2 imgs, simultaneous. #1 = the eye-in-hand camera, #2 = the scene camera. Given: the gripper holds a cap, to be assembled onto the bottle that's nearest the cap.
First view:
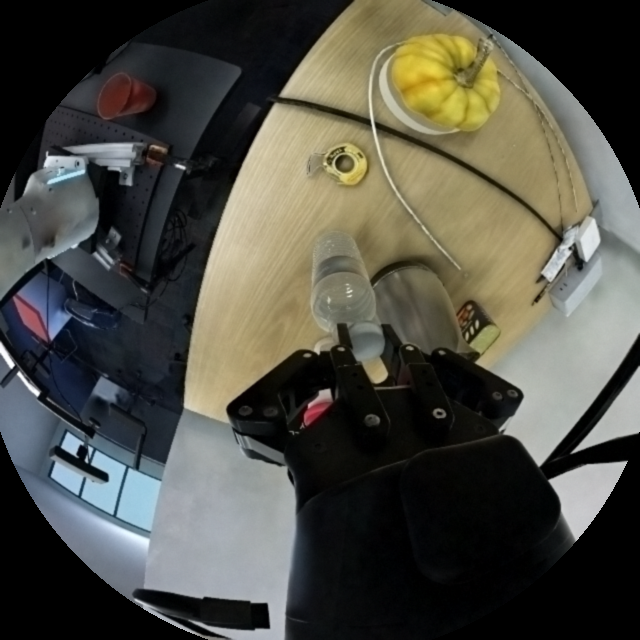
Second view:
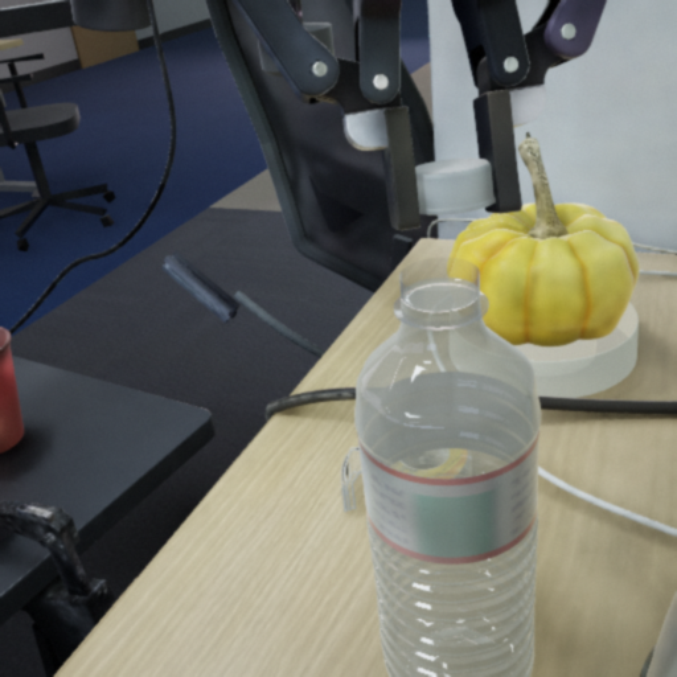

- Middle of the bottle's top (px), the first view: [347, 333]
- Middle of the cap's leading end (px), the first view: [364, 337]
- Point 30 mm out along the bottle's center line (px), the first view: [350, 361]
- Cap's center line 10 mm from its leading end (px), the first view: [366, 345]
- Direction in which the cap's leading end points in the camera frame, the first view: [0.02, -0.53, 0.85]
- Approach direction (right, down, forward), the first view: [0.00, -0.64, 0.77]
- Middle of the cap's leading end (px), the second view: [452, 203]
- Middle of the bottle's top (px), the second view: [439, 294]
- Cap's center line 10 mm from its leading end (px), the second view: [449, 173]
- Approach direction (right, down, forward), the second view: [0.11, 0.87, 0.49]
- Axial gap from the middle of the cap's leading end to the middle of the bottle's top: 23.2 mm
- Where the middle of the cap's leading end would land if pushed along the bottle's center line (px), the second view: [454, 267]
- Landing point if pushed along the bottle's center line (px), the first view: [359, 316]

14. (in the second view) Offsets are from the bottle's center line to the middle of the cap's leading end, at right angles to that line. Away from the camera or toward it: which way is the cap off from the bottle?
away

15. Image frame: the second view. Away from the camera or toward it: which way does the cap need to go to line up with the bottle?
toward

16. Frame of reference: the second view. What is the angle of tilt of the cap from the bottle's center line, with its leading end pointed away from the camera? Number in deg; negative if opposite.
-7

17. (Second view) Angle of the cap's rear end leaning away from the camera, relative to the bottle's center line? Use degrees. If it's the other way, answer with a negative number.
7

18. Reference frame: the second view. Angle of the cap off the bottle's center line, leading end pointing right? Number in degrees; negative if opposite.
2

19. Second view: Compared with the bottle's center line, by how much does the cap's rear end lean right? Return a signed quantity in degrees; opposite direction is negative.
-2
